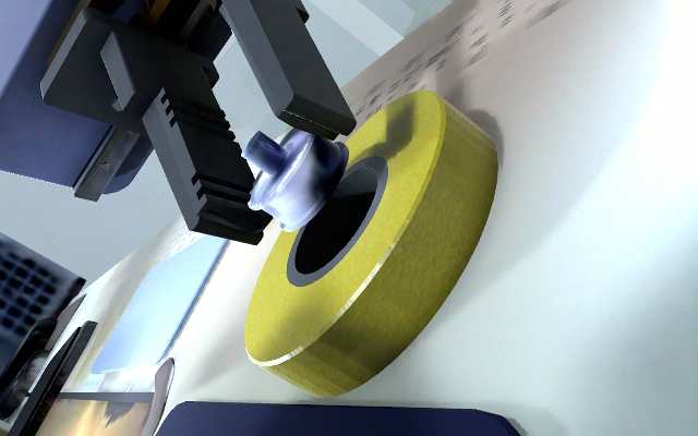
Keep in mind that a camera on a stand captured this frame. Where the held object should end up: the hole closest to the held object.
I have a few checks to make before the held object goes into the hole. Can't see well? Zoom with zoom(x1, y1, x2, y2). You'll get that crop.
zoom(230, 110, 450, 330)
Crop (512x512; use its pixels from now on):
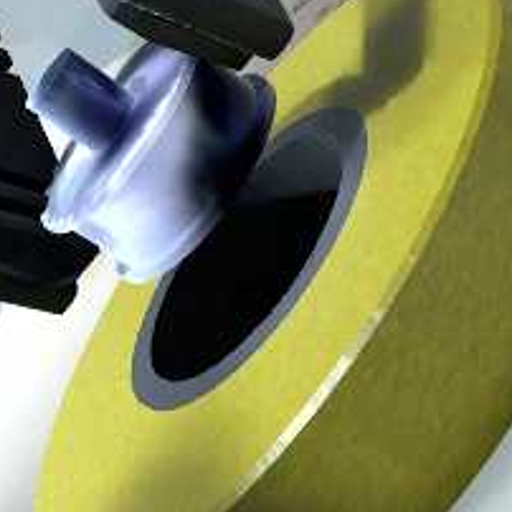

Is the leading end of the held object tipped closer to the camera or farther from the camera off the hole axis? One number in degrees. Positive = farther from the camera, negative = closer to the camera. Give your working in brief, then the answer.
Leading end at (196, 180)
10 mm back along its center line: (101, 117)
If it were straight, that would be at (101, 116)
The difference has a component of 0.5 px closer to the camera
At about 2.22 px/mm, that's 0.5 / 2.22 = 0.2 mm
Its rear end leans asin(0.2 / 10) = 1° that way, so its leading end points farther from the camera
So: 1

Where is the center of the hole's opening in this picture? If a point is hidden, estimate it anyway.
(241, 255)

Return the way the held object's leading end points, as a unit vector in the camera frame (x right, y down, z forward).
[0.78, 0.52, 0.34]

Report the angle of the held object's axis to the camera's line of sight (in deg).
74

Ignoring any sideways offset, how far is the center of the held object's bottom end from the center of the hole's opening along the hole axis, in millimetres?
7.1 mm

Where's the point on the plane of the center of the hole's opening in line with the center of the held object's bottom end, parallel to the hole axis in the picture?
(260, 224)
